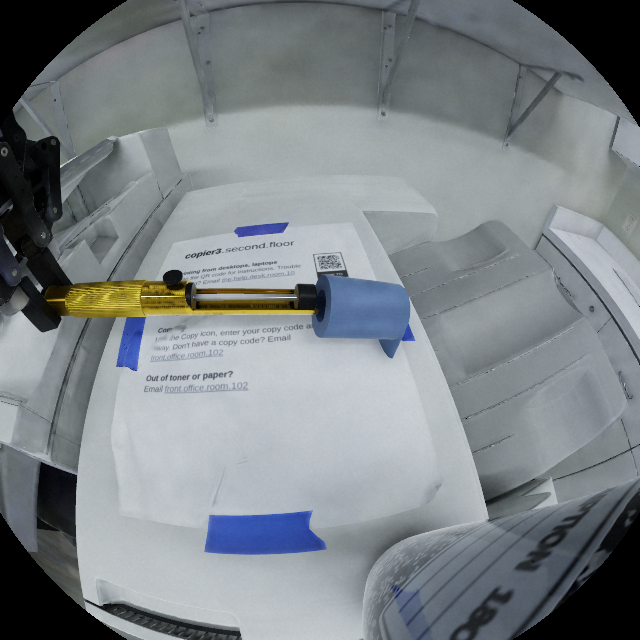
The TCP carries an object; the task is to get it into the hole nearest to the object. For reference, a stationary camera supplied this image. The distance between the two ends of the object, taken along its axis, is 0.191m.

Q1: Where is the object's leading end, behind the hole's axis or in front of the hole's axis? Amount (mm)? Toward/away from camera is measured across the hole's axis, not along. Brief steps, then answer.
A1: Leading end at (315, 299), hole at (320, 306)
Gap along the axis ≈ 2.7 mm
Pushed straight in, it lands at (320, 299)
Its miss has a component of 0.5 px away from the viewer
Scale that way ≈ 0.55 px/mm
Offset = 0.5 / 0.55 = 0.9 mm
=> behind, 0.9 mm
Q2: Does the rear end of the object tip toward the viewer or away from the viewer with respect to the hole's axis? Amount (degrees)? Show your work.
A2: If it were straight, the object would be seen about 73° from end-on
It's seen about 74° from end-on
Its rear end leans 74 - 73 = 1° away from the viewer, so its leading end points toward the viewer
=> away, 1°
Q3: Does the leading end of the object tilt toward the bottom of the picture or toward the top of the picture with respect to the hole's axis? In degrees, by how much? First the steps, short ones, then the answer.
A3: Leading end at (315, 299)
50 mm back along its center line: (225, 298)
If it were straight, that would be at (225, 293)
The difference has a component of 5.1 px toward the bottom of the picture
At about 1.88 px/mm, that's 5.1 / 1.88 = 2.7 mm
Its rear end leans asin(2.7 / 50) = 3° that way, so its leading end points toward the top of the picture
=> up, 3°
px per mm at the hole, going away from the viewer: 0.5
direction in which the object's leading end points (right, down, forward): [0.96, 0.00, 0.29]
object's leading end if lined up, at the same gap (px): (315, 305)
